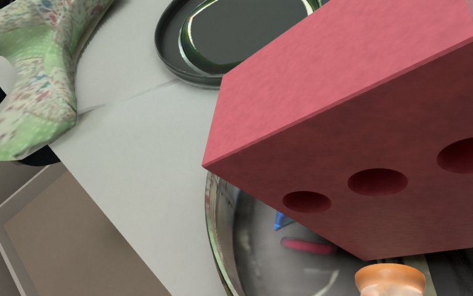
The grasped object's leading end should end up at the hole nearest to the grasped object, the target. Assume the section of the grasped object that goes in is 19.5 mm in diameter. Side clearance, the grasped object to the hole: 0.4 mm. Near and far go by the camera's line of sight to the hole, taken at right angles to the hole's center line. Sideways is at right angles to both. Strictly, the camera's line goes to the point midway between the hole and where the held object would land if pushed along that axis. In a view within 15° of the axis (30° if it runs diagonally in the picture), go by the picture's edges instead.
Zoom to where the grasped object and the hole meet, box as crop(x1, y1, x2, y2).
crop(250, 76, 470, 296)
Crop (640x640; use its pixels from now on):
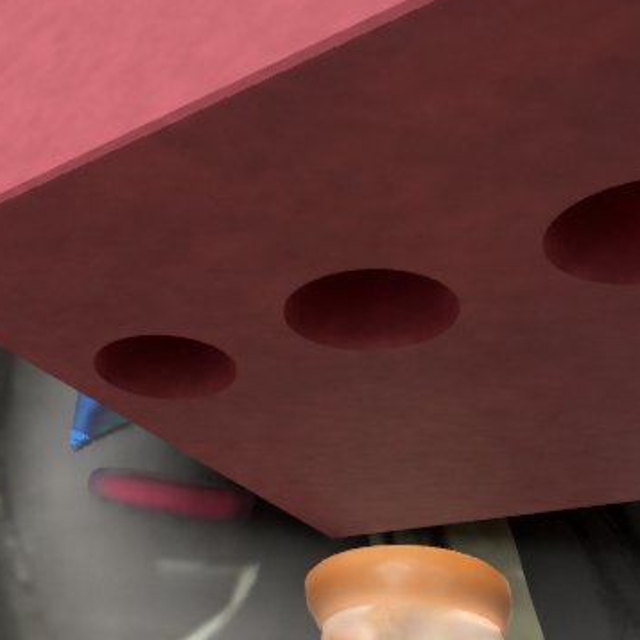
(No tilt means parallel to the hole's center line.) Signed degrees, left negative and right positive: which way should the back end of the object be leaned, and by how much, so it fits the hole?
-2°
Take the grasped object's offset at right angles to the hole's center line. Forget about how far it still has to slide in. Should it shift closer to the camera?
No
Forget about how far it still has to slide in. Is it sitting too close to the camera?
Yes
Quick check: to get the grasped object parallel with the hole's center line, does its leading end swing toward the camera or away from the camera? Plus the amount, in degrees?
Toward, 6°
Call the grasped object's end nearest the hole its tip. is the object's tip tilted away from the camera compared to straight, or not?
yes
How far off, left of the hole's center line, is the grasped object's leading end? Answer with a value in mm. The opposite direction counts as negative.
-1
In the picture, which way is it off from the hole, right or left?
right
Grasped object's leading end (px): (403, 581)
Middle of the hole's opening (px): (369, 312)
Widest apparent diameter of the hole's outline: 177 px
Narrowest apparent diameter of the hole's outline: 82 px
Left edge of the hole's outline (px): (283, 315)
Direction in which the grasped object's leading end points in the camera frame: [0.15, -0.76, 0.64]
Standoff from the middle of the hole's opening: 33 mm
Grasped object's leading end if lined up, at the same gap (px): (391, 585)
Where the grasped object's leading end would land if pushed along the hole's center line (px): (379, 306)
